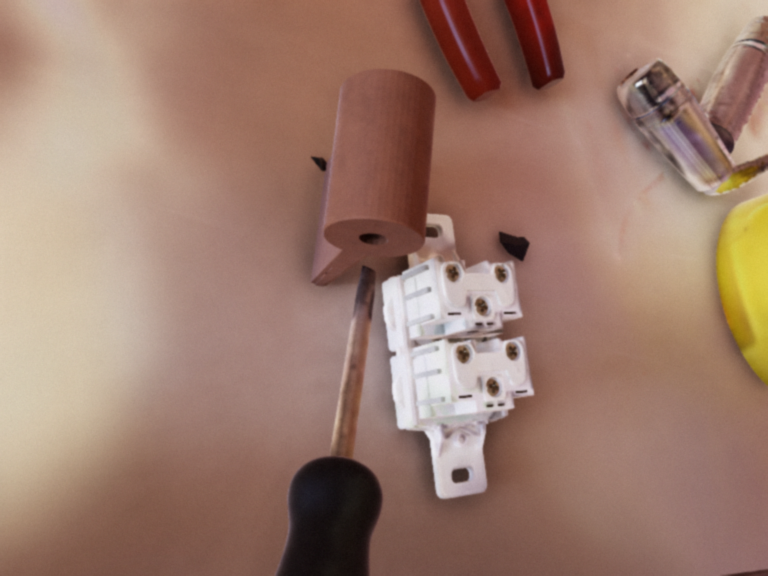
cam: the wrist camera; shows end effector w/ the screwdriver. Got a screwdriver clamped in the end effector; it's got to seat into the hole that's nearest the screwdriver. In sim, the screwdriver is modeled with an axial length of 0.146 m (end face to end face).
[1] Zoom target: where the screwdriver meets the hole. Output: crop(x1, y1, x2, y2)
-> crop(270, 200, 470, 400)
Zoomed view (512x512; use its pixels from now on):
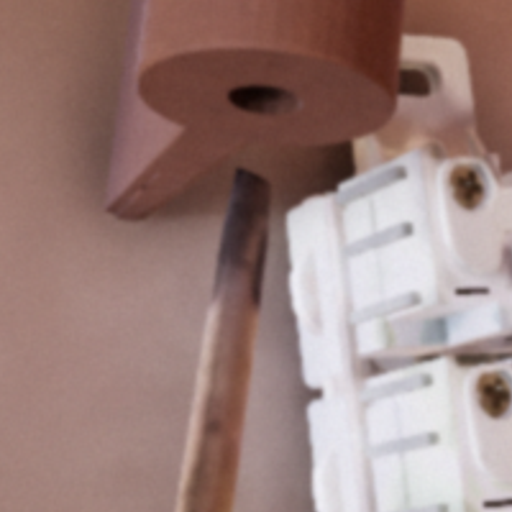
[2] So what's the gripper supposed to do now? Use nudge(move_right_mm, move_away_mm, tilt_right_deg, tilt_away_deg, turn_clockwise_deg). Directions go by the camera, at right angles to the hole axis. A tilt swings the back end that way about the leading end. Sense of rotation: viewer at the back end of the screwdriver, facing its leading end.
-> nudge(0.3, -0.5, 2, 31, 0)
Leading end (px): (254, 176)
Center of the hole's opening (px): (265, 100)
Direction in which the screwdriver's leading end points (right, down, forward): [0.08, -0.66, 0.75]
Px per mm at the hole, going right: 9.7
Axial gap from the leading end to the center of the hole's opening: 8.2 mm
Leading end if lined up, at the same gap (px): (257, 175)
